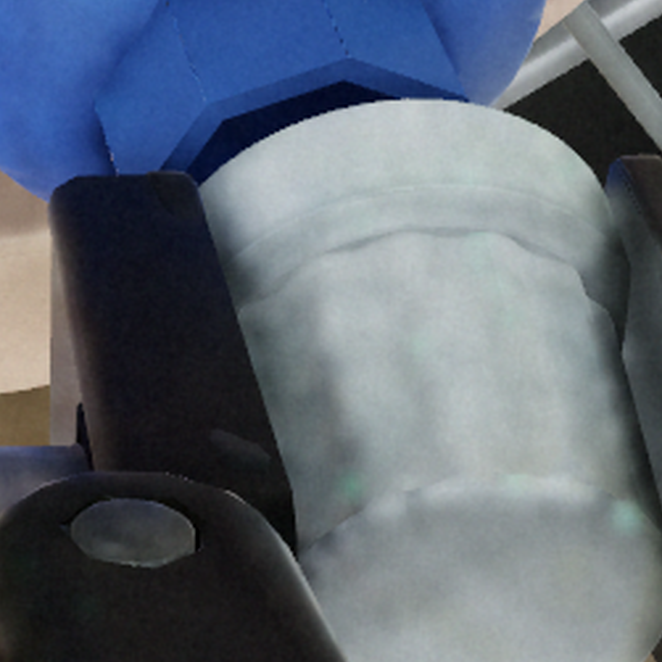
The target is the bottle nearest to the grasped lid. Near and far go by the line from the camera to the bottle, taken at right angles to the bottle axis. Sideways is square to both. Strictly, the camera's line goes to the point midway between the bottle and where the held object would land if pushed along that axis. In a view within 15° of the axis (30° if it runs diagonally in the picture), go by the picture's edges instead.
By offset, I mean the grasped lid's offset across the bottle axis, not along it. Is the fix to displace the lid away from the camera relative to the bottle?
No

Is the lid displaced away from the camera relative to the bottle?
Yes

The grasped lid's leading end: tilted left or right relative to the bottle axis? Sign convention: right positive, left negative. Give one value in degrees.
5.7

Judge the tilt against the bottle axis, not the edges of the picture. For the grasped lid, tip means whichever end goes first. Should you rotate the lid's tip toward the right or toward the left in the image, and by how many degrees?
Toward the left, 5.7°

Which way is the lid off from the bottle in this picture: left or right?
right
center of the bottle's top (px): x=313, y=202
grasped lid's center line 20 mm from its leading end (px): x=458, y=569
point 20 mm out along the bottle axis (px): x=428, y=488
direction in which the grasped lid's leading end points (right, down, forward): [-0.04, -0.63, 0.78]
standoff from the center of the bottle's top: 2 mm
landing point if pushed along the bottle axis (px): x=364, y=234
